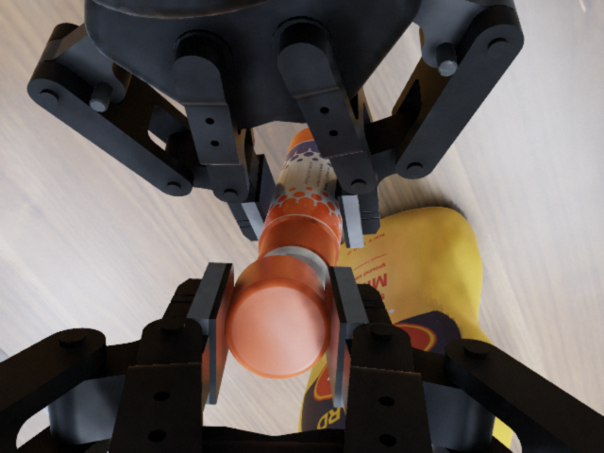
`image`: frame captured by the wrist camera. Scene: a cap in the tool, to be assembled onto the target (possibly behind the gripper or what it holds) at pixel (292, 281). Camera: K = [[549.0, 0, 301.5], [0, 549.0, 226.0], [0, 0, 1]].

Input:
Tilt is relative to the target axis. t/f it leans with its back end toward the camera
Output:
true
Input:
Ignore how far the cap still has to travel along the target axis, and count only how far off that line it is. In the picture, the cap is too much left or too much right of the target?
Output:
Too much left
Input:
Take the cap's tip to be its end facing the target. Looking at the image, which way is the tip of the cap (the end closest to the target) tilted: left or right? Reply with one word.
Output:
left
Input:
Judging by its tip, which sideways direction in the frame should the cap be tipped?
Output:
Right
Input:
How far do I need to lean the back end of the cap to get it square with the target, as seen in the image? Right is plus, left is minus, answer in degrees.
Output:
-4.2°
